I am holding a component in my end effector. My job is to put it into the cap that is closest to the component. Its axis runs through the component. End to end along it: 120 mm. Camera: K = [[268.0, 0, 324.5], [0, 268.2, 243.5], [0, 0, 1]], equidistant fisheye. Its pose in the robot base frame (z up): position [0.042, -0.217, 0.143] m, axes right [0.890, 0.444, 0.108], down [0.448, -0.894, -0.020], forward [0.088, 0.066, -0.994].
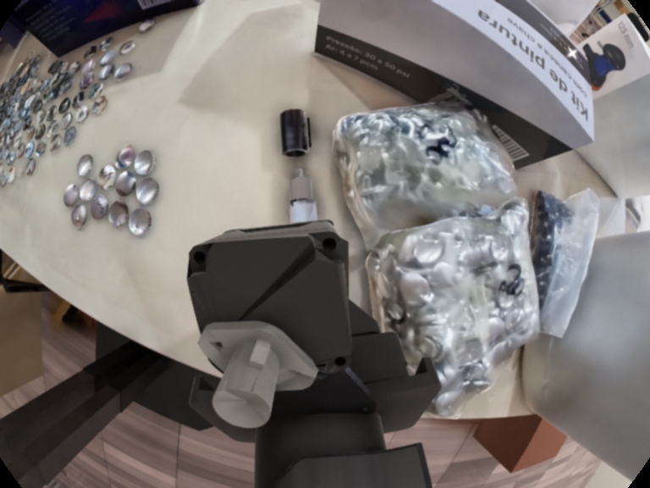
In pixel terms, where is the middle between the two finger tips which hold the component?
[309, 280]
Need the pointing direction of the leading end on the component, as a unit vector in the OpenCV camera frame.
[-0.10, -1.00, 0.01]
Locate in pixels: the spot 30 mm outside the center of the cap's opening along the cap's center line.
[298, 194]
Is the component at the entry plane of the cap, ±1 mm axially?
no
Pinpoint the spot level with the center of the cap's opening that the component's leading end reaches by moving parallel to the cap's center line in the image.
[298, 154]
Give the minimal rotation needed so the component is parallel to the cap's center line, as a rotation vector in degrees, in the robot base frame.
[1, 0, -1]
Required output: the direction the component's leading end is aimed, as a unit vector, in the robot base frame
[-0.53, 0.85, 0.00]
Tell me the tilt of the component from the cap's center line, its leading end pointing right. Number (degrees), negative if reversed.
-1
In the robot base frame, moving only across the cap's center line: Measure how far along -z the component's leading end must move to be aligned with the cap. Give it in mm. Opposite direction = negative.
-1.9
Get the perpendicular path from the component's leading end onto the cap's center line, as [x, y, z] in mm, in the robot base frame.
[-1.5, -0.9, 1.9]
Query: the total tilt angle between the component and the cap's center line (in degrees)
1
